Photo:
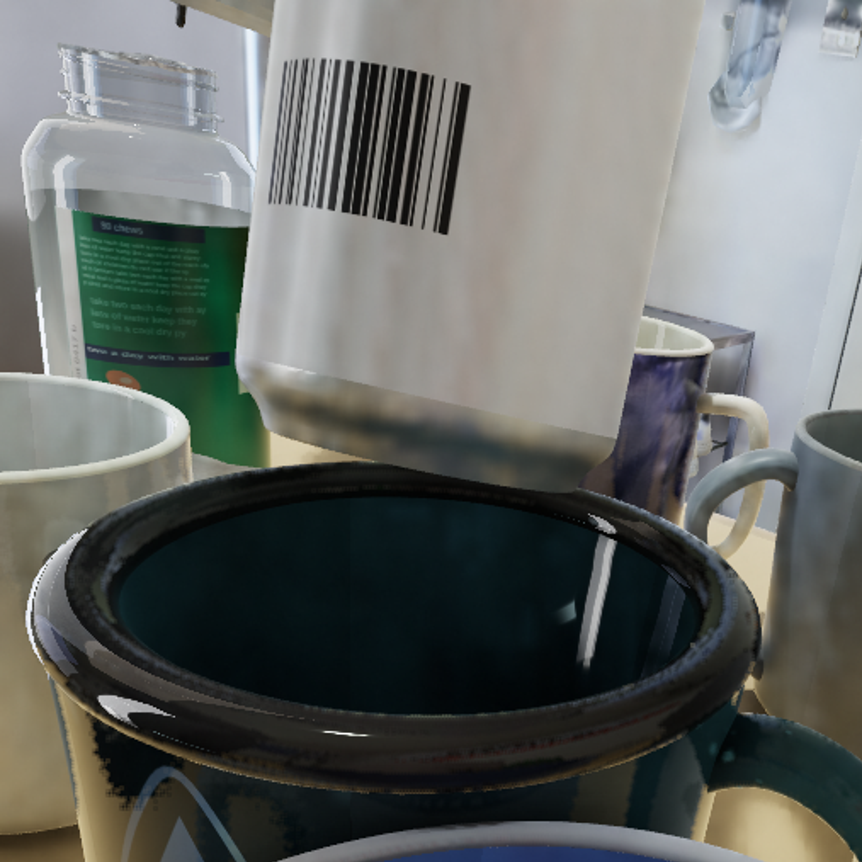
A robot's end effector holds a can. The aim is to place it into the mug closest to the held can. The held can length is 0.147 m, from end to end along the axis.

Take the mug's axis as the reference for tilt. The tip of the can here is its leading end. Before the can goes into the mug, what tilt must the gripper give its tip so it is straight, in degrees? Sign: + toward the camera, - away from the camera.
-13.9°
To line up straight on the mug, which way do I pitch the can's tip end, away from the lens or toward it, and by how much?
Away from the lens, 13.9°
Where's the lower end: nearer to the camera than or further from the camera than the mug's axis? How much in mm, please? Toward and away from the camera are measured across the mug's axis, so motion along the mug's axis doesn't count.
3.8 mm further
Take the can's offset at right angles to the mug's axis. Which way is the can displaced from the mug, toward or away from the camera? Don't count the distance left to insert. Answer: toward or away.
away
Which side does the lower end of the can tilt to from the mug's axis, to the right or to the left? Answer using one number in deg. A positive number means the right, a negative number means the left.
-6.5
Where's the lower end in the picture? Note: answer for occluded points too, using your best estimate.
(425, 459)
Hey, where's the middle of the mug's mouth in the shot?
(425, 562)
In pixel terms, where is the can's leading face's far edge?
(422, 449)
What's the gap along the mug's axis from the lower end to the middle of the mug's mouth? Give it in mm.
14.7 mm
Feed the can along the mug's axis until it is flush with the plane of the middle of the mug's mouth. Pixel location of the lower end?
(421, 552)
